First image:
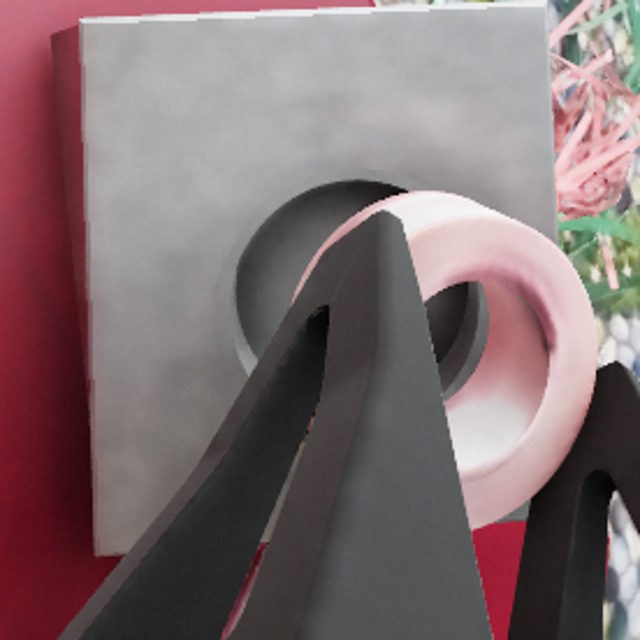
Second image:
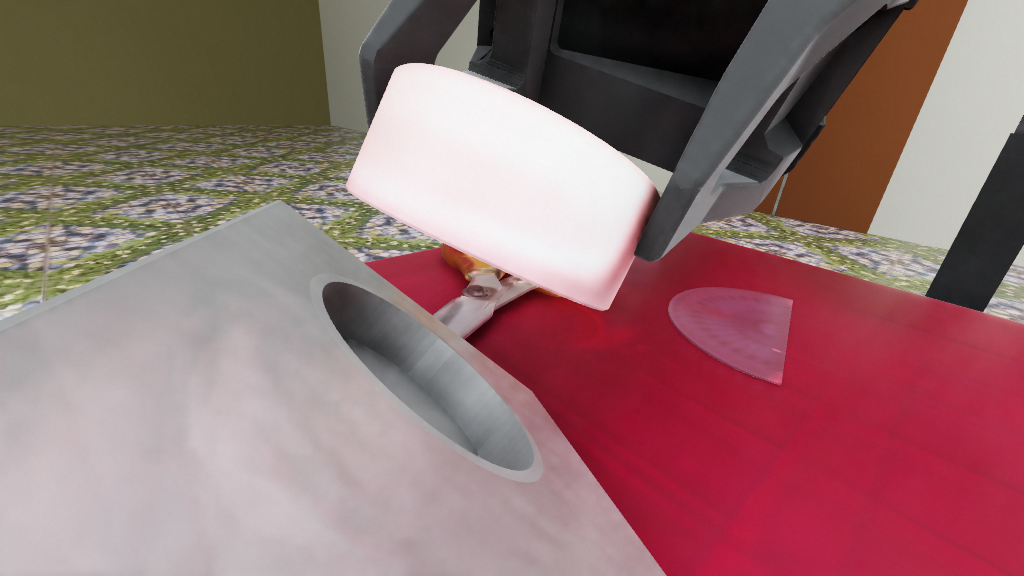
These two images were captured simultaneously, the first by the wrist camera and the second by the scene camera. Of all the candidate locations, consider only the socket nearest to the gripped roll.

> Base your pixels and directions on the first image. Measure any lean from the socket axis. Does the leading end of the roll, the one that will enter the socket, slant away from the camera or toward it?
toward

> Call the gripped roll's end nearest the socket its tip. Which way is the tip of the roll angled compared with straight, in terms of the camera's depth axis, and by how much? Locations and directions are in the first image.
Toward the camera, 4°

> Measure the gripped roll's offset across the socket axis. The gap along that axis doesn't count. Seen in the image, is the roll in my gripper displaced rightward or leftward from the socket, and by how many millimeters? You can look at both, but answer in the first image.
Rightward, 9 mm

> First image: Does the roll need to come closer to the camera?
No.

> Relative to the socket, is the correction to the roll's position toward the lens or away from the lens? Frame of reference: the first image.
Away from the lens

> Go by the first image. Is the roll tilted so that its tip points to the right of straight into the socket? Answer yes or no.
no
